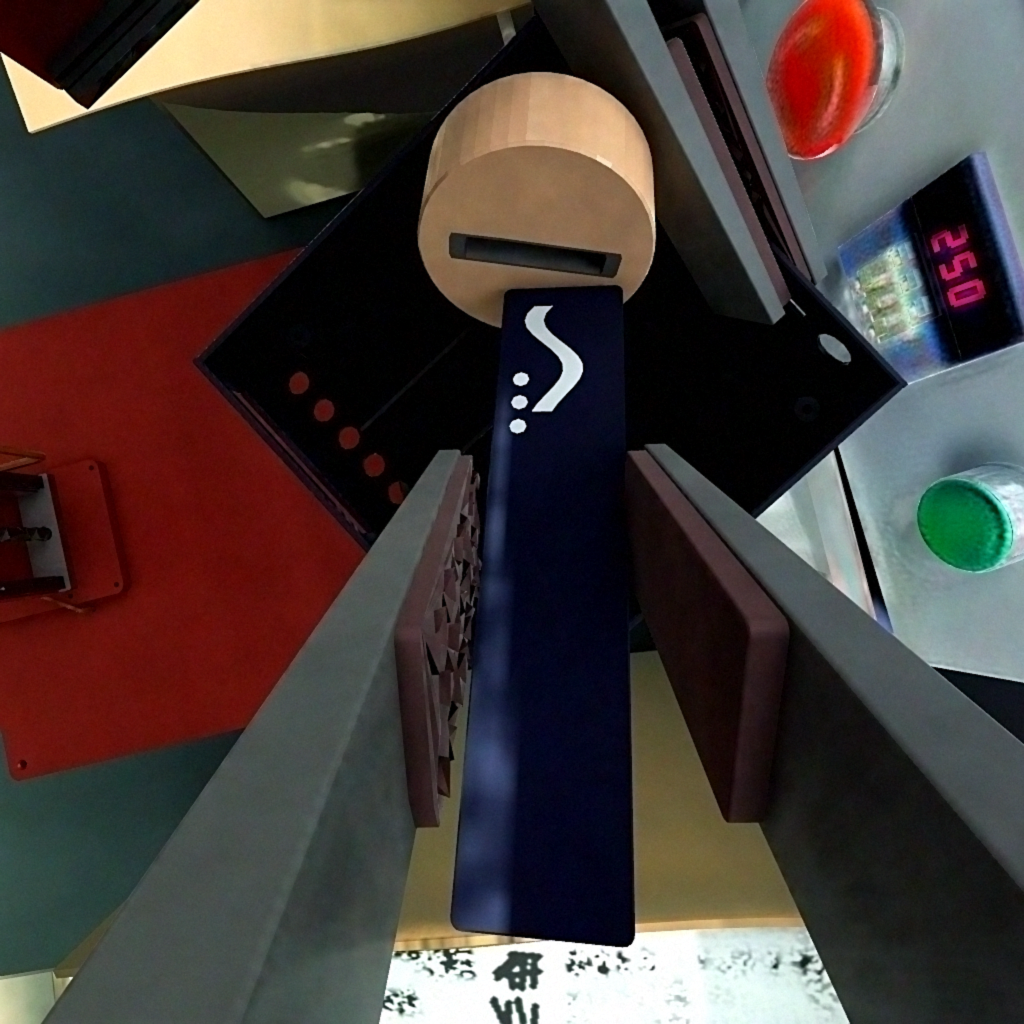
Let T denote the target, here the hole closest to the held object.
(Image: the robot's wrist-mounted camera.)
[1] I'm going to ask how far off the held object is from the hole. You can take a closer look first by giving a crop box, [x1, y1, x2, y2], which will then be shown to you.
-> [160, 100, 760, 700]
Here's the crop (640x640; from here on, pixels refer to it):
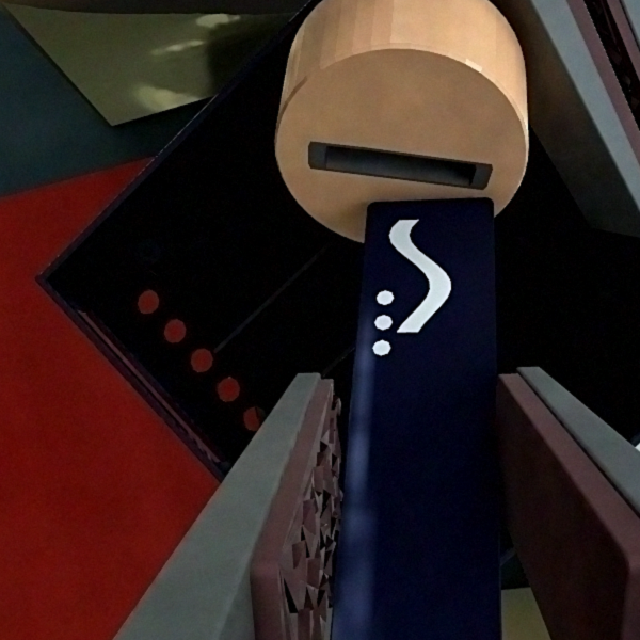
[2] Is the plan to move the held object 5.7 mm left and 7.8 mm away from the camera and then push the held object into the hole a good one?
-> Not yet. That move goes the wrong way. Roll the held object 12 degrees clockwise, as seen from its back end. Shift the held object 5.7 mm left and 7.8 mm toward the camera. Then slide it straight in.
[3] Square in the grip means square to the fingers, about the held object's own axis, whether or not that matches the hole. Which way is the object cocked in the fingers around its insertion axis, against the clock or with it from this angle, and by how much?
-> Against the clock, 5°
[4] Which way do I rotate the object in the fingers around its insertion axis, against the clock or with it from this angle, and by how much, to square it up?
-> With the clock, 5°
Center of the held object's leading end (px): [429, 201]
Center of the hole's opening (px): [399, 166]
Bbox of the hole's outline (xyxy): [324, 144, 477, 186]
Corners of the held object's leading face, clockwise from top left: [367, 200], [493, 195], [493, 202], [368, 207]
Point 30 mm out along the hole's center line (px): [390, 310]
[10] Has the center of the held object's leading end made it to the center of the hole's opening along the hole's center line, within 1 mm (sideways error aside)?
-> Yes
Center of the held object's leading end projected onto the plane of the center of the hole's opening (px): [429, 201]
